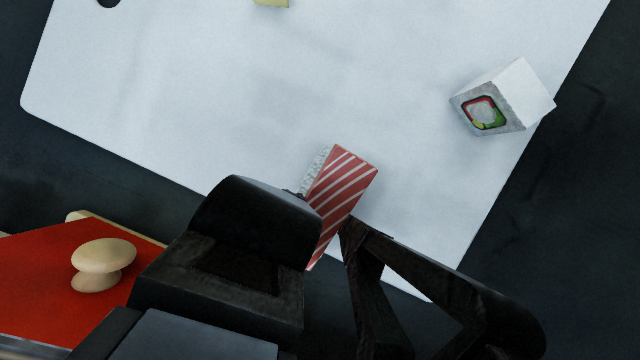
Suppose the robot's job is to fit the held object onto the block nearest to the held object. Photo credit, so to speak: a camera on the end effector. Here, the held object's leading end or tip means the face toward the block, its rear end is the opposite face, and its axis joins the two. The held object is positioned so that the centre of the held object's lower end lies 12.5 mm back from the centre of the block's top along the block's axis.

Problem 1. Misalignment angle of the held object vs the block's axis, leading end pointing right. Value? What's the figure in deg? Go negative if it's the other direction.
-2
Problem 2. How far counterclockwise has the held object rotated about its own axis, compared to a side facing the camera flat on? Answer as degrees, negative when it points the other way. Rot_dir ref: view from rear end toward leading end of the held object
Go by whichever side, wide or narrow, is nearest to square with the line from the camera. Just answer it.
-34
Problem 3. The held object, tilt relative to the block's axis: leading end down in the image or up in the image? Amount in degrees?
Up, 15°
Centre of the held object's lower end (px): (321, 207)
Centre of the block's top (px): (321, 203)
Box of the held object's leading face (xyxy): [275, 142, 373, 259]
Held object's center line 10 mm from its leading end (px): (322, 216)
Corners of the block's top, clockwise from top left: (322, 142), (372, 171), (319, 260), (271, 234)
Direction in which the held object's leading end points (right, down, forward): [-0.04, -0.34, 0.94]
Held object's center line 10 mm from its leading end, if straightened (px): (321, 211)
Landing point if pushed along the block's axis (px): (321, 203)
